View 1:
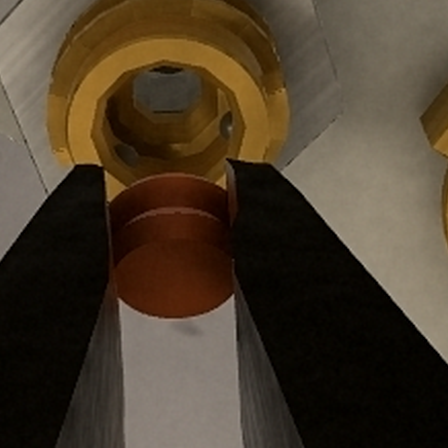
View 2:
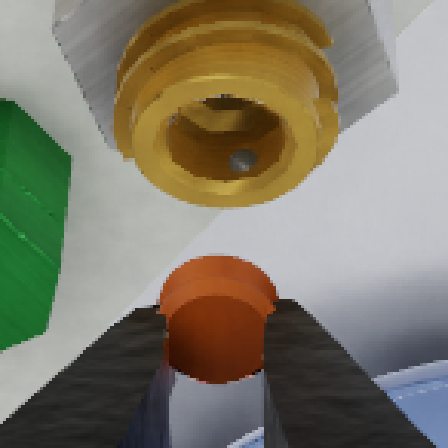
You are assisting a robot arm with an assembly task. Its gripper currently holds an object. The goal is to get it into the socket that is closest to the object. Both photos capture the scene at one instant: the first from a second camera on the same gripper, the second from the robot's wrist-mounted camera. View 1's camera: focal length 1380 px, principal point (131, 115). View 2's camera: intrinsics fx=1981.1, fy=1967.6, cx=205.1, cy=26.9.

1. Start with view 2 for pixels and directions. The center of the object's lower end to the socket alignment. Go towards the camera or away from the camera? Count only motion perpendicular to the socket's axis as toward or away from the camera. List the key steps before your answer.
View 2: leading end at (219, 300), socket at (224, 145)
View 1: leading end at (172, 214), socket at (168, 131)
Let g be the gap along the axis, d the offset away from view 2's camera, and s the offset to the right in view 2
s ≈ -0.2 mm
In view 2 it looks 15.3 mm out along the axis: 0.71 g + 0.7 d = 15.3
In view 1 it looks 6.9 mm out along the axis: 0.44 g - 0.9 d - 0.01 s = 6.9
Solving: g = 19.6 mm, d = 1.9 mm
=> towards

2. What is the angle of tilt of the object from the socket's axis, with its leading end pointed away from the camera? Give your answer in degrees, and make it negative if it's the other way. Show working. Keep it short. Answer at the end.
If it were straight, the object would be seen about 50° from end-on
It's seen about 32° from end-on
Its rear end leans 50 - 32 = 18° towards the camera, so its leading end points away from the camera
=> +18

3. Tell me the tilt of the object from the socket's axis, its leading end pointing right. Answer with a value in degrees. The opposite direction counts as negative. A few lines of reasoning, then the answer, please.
Leading end at (219, 300)
10 mm back along its center line: (216, 356)
If it were straight, that would be at (217, 382)
The difference has a component of 1.8 px left
At about 10.68 px/mm, that's 1.8 / 10.68 = 0.2 mm
Its rear end leans asin(0.2 / 10) = 1° that way, so its leading end points right
=> +1
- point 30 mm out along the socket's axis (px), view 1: (172, 304)
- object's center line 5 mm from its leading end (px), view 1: (174, 260)
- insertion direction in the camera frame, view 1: [0.01, -0.43, 0.90]
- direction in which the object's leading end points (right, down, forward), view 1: [-0.01, -0.69, 0.72]
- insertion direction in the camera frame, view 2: [0.02, -0.67, 0.74]
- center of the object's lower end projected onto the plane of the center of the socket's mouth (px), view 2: (222, 158)
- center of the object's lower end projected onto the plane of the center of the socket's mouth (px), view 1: (170, 113)
